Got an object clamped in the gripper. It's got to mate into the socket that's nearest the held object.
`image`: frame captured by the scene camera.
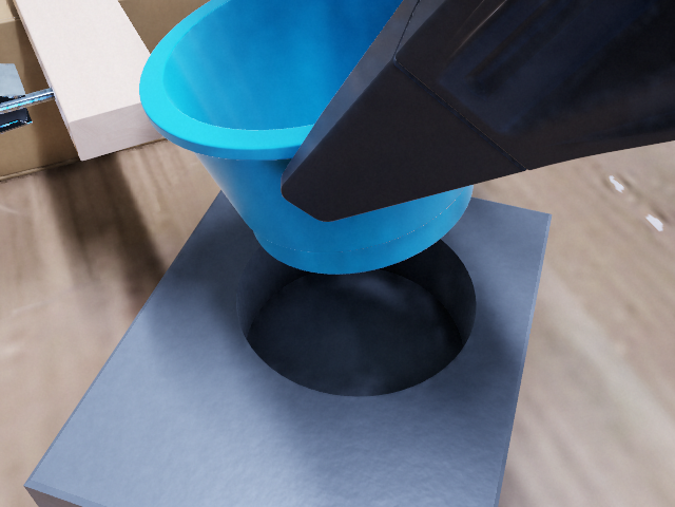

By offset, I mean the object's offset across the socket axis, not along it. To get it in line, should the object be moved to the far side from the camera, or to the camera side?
To the camera side, 5.9 mm.
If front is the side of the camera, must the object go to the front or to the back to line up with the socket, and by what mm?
To the front, 5.9 mm.
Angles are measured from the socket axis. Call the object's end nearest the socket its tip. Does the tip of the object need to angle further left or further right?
Further left
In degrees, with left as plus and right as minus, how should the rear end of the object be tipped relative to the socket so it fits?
-13°
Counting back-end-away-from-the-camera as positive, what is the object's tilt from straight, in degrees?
2 degrees
